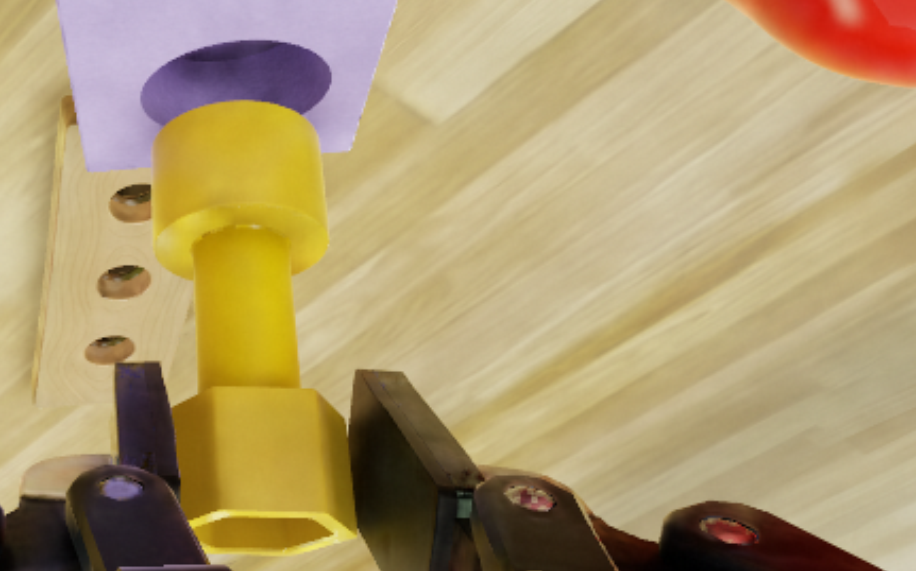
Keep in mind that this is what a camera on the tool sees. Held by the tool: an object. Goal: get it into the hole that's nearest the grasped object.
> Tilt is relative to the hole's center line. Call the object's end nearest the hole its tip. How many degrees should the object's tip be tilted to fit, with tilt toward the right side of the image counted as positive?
-3°
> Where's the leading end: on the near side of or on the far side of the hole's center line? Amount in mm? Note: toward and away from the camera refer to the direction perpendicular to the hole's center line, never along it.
Far side, 15.9 mm
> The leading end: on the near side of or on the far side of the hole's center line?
Far side
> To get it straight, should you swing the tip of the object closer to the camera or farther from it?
closer
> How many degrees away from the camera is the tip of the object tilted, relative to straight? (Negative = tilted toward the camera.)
7°
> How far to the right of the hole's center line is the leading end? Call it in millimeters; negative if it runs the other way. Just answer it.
-1.2
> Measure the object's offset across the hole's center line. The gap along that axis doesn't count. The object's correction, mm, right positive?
1.2 mm
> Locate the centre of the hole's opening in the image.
(235, 91)
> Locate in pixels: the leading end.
(234, 147)
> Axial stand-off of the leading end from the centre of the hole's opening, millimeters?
2.1 mm
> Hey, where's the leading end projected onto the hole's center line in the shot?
(236, 103)
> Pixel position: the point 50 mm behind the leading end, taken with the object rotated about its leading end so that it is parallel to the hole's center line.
(268, 437)
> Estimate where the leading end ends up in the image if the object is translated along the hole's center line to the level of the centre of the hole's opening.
(232, 136)
